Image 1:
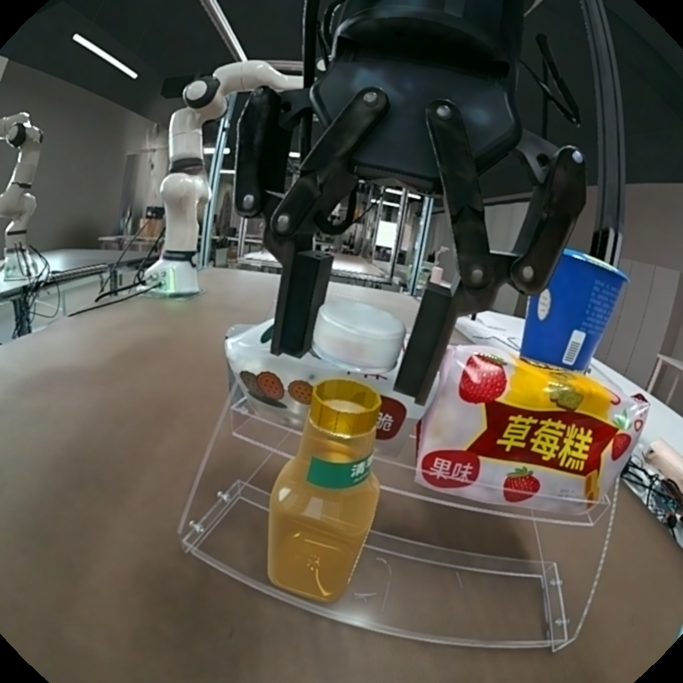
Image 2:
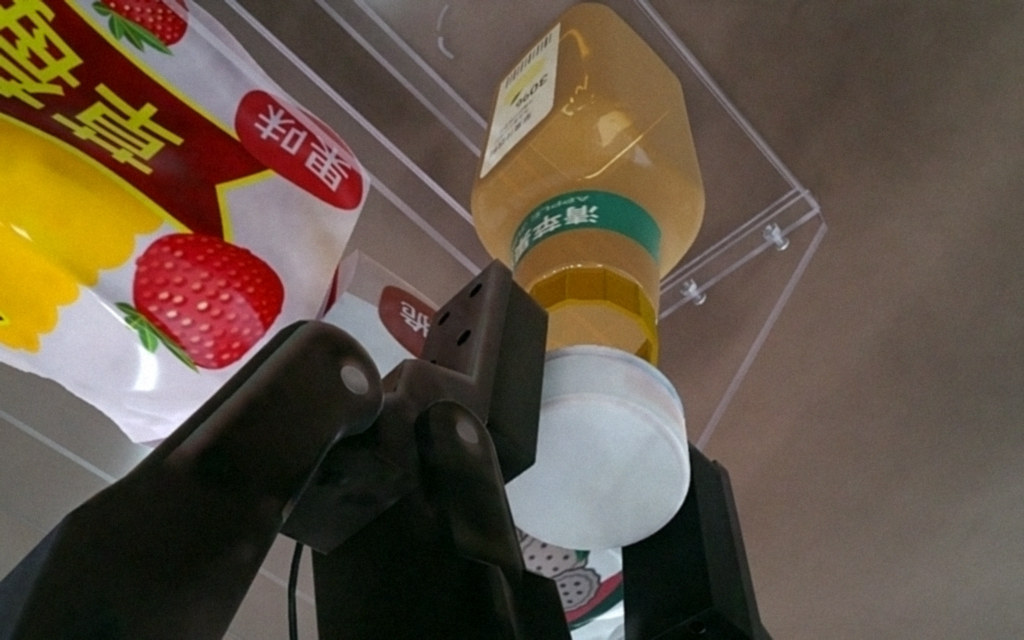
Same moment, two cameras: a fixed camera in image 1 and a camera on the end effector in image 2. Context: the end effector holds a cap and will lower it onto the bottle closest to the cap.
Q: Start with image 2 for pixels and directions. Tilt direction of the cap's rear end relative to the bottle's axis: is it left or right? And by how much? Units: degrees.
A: 0 deg
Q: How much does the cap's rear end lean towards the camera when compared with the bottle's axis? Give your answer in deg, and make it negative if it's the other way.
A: 6
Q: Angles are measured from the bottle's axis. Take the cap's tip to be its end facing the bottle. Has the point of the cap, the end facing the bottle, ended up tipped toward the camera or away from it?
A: Away from it
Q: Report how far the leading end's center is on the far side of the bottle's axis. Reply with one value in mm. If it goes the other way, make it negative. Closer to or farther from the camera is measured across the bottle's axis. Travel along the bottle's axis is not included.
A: 0
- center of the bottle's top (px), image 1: [347, 394]
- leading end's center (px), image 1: [354, 351]
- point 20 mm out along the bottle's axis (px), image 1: [354, 355]
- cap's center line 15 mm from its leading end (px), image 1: [362, 320]
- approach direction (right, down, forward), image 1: [-0.16, 0.93, 0.32]
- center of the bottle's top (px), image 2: [585, 357]
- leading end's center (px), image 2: [587, 424]
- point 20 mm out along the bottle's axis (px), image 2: [584, 419]
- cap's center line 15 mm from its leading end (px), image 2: [586, 473]
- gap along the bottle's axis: 22 mm
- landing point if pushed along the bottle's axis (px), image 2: [587, 357]
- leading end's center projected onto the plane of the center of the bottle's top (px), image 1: [346, 394]
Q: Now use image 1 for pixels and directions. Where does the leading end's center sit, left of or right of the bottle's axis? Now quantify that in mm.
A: 0 mm
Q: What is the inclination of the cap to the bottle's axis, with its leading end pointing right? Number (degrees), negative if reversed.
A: -4
